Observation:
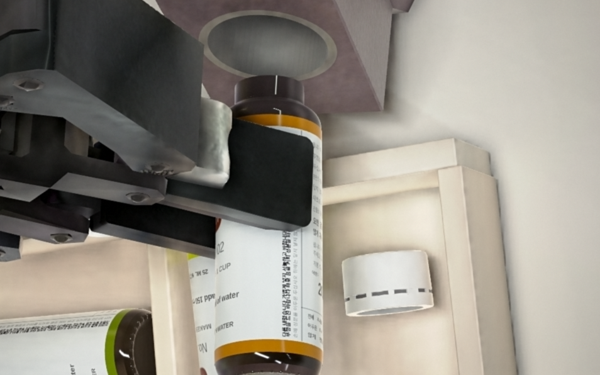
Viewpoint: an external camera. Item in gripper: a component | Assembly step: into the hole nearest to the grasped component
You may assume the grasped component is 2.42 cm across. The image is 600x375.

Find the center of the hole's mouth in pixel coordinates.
(267, 47)

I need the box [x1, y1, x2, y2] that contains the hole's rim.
[207, 14, 327, 77]

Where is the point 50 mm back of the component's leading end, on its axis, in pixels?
(268, 295)

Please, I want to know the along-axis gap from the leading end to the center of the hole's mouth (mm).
10.4 mm

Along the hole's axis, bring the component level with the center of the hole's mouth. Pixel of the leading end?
(274, 49)

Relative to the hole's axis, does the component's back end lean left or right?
Right

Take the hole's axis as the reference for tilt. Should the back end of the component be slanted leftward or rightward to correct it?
It should be slanted leftward.

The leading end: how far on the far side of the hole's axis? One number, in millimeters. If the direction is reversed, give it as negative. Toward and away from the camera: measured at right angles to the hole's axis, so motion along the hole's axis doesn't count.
0.6

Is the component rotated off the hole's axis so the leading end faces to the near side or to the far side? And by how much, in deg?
Near side, 8.0°

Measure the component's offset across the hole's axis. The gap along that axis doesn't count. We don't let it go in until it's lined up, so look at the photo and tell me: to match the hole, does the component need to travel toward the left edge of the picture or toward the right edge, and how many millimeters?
Toward the left edge, 1.5 mm

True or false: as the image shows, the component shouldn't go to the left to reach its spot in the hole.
False
